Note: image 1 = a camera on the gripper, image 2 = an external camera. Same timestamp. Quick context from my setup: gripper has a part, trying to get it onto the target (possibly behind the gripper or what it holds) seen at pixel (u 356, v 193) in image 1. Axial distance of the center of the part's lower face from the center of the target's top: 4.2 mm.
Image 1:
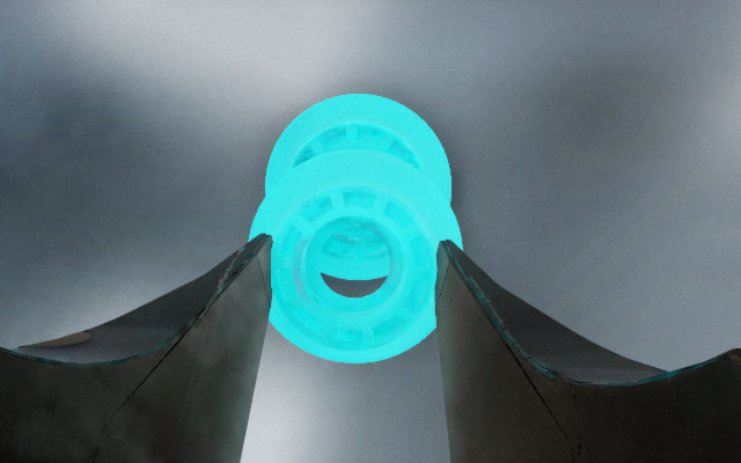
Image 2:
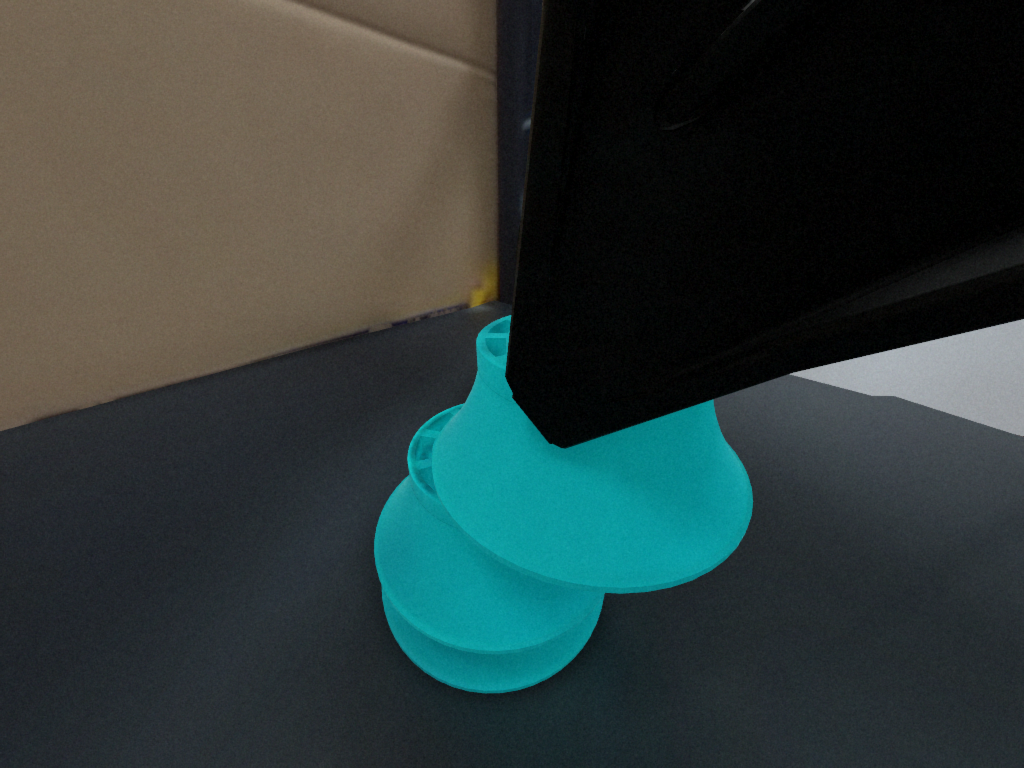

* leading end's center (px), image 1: (355, 257)
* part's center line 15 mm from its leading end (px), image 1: (354, 263)
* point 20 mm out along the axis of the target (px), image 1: (354, 198)
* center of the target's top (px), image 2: (499, 444)
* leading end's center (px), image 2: (580, 448)
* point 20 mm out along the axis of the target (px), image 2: (501, 368)
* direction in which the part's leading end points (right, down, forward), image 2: [0.01, 0.89, 0.46]
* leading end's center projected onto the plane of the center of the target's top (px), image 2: (577, 462)
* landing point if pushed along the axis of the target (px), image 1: (355, 254)
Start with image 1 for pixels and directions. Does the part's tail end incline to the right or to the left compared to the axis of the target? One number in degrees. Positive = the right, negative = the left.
0.3
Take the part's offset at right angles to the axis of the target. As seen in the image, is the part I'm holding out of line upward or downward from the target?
downward
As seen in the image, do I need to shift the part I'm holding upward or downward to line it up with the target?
upward
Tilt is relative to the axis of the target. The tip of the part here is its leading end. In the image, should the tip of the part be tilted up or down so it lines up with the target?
up
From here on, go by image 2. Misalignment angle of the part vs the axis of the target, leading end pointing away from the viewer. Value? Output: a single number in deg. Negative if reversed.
-0.8
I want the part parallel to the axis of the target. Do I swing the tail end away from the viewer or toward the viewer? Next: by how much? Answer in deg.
0.8° toward
